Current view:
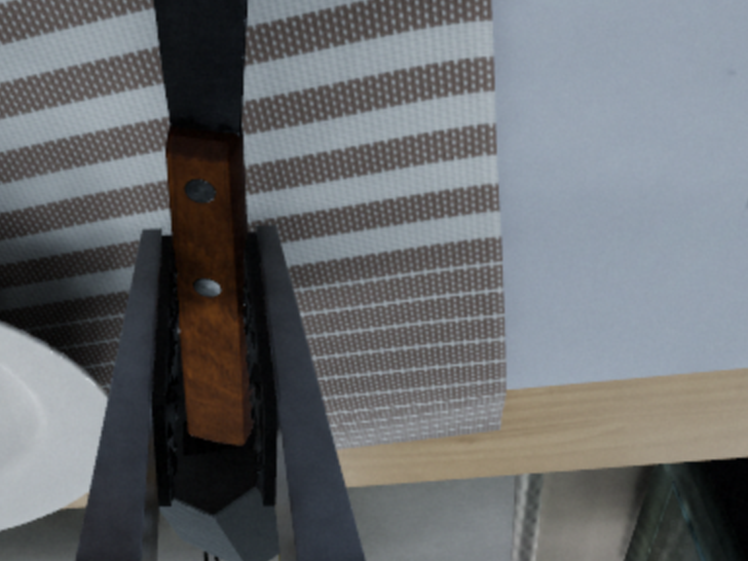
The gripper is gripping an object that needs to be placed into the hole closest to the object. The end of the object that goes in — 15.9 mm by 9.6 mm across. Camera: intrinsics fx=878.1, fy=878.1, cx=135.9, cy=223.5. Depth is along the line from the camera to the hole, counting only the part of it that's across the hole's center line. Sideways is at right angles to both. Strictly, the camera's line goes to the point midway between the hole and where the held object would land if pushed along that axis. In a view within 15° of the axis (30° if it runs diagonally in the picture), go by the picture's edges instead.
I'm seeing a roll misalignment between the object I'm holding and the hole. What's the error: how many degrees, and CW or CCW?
12° CW

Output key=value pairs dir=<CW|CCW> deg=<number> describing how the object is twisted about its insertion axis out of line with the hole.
dir=CW deg=12

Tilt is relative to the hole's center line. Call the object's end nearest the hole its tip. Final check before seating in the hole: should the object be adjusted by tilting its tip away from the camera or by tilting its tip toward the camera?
It should be adjusted by tilting its tip 7° toward the camera.

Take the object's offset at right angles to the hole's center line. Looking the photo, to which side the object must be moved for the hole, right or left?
Left

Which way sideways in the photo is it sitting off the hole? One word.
right

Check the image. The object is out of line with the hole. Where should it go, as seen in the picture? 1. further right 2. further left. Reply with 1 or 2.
2

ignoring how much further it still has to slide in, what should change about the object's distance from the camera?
make it farther

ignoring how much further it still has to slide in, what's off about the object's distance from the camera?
it's too close

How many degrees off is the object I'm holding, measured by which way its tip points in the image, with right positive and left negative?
-14°

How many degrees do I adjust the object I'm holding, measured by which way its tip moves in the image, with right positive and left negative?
14°

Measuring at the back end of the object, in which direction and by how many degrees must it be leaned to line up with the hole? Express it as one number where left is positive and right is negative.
+14°

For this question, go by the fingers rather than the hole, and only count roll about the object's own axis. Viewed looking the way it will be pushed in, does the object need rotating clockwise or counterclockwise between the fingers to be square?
counterclockwise

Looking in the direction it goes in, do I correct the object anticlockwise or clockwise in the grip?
anticlockwise
